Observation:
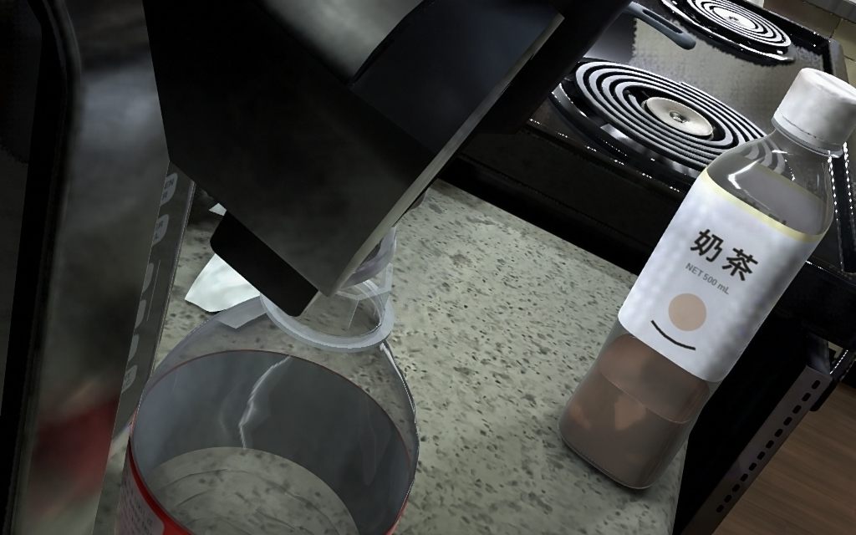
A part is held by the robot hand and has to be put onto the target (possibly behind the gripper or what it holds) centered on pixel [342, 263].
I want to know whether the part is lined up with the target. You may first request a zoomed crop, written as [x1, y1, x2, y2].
[140, 140, 440, 440]
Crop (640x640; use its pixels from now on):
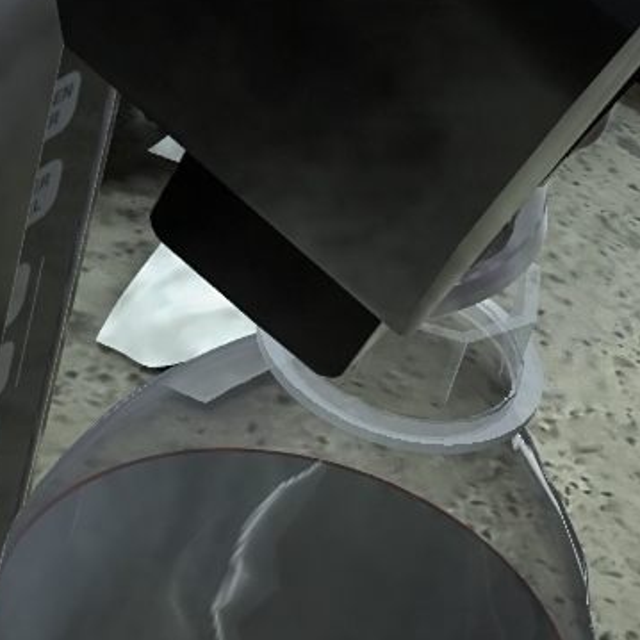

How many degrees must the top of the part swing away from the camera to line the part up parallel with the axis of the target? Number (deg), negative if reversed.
11

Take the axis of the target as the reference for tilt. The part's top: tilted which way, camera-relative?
Toward the camera.

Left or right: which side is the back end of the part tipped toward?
Left

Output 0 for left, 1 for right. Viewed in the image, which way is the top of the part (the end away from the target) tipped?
0

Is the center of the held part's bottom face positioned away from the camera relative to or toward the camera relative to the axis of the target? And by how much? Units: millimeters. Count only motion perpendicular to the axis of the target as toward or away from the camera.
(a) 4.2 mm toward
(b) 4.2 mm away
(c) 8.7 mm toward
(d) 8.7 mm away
a

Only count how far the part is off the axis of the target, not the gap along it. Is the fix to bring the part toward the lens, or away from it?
Away from the lens, 4.2 mm.
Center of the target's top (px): (432, 263)
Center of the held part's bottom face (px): (394, 221)
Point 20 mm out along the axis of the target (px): (493, 90)
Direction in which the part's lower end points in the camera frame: [-0.03, 0.73, 0.68]
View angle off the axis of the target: 56°
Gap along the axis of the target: 5.9 mm
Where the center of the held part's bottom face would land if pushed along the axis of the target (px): (378, 271)
